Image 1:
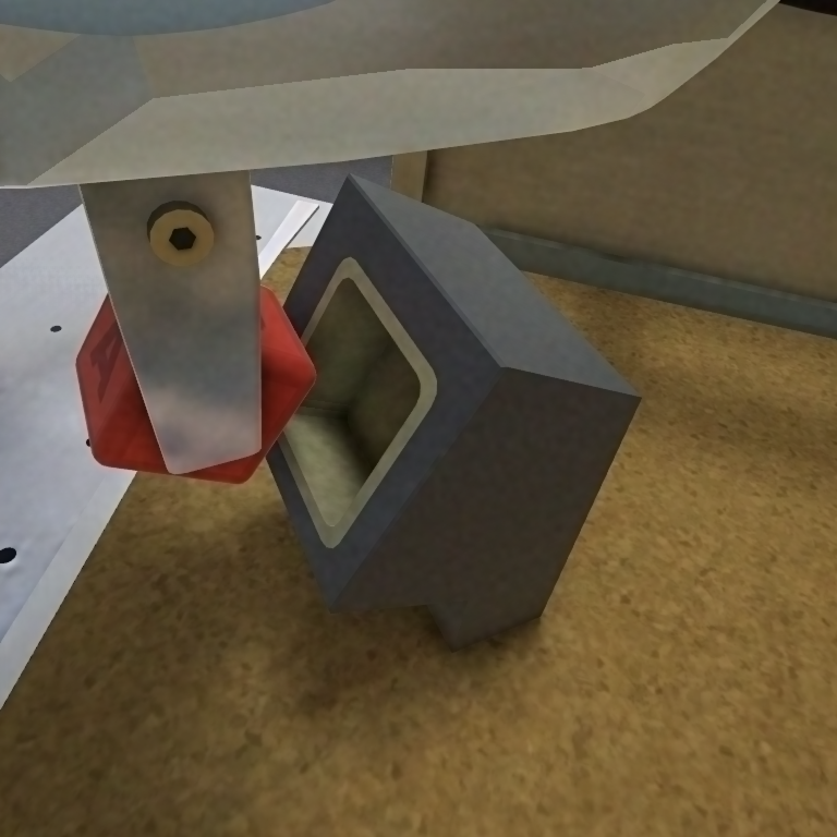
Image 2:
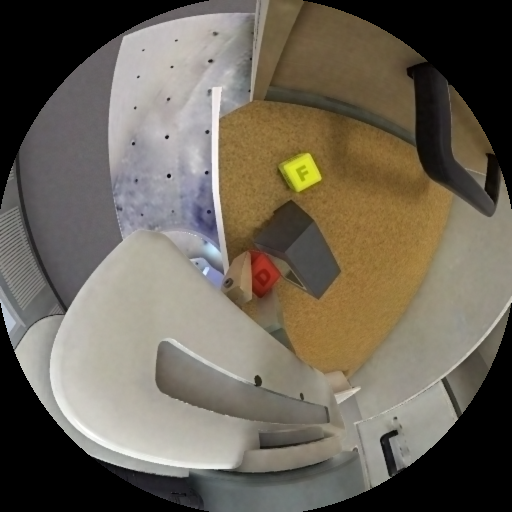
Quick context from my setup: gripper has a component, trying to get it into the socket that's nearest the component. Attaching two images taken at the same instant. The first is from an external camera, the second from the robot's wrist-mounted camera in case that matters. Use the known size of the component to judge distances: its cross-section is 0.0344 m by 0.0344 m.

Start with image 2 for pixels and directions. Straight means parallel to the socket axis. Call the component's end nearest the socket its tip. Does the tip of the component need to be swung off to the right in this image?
Yes.
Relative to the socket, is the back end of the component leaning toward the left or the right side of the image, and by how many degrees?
Toward the right side, 2.6 degrees
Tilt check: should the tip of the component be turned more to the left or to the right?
right
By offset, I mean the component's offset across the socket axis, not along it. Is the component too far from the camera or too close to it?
Too far from the camera, by 1 mm.
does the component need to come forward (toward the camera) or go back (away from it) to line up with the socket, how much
forward, 1 mm
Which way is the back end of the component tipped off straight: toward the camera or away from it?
The back end is tipped toward the camera.
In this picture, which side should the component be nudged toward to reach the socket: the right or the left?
It should be nudged toward the right.
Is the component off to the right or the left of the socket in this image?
The left
